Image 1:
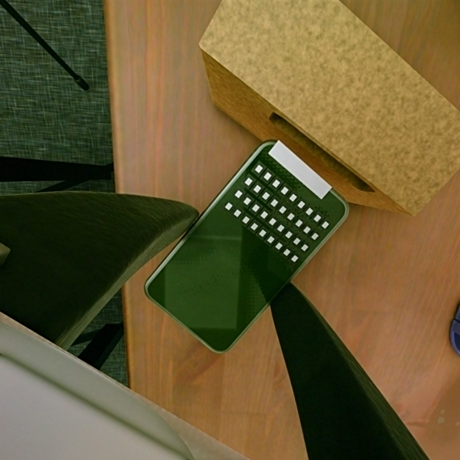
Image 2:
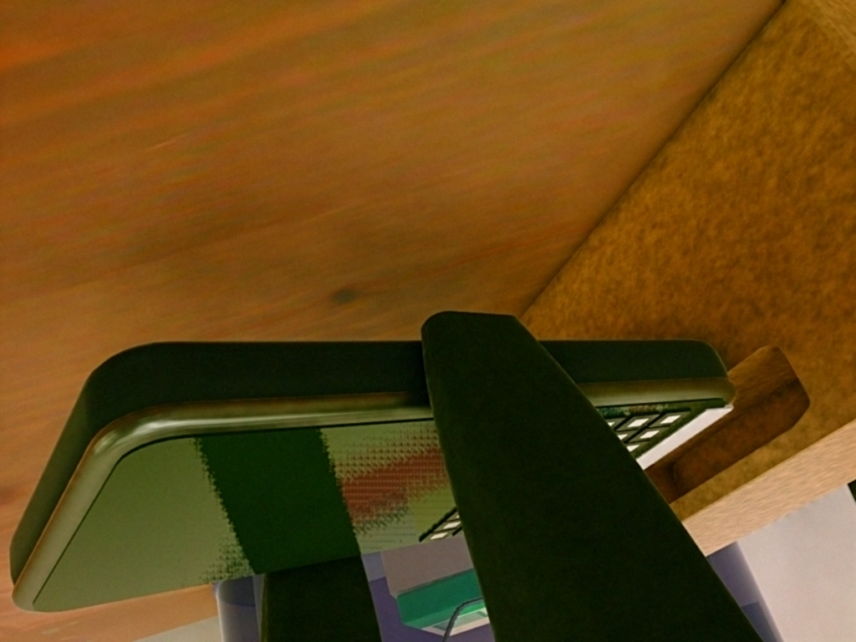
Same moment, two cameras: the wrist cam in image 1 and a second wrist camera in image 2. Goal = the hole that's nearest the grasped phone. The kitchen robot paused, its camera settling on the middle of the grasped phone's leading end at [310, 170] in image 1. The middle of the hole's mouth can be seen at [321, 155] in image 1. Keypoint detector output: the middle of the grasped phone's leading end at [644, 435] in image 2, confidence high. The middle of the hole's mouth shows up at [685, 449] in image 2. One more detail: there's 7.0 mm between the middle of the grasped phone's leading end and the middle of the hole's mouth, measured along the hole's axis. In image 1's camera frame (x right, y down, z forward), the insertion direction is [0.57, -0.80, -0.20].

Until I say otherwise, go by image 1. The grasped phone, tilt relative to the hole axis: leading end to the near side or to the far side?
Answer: far side
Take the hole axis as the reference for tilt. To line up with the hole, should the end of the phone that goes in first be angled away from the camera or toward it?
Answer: toward
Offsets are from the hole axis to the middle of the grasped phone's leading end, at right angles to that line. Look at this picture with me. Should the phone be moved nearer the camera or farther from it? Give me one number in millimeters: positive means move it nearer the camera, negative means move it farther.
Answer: +4 mm
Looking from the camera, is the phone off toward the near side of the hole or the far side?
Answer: Far side
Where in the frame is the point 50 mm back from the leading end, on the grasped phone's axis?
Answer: [245, 249]
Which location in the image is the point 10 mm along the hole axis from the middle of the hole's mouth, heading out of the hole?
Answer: [307, 173]
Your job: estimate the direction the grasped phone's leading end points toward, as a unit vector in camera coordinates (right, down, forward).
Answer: [0.61, -0.78, -0.16]
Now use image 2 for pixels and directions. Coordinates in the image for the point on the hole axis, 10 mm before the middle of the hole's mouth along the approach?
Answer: [645, 453]
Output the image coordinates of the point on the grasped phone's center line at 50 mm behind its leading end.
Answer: [417, 462]
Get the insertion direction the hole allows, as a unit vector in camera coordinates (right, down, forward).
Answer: [0.89, -0.01, 0.46]
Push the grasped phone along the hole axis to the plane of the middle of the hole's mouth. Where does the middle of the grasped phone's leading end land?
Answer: [671, 432]
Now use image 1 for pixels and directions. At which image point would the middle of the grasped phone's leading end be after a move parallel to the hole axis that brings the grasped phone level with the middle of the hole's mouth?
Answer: [320, 157]
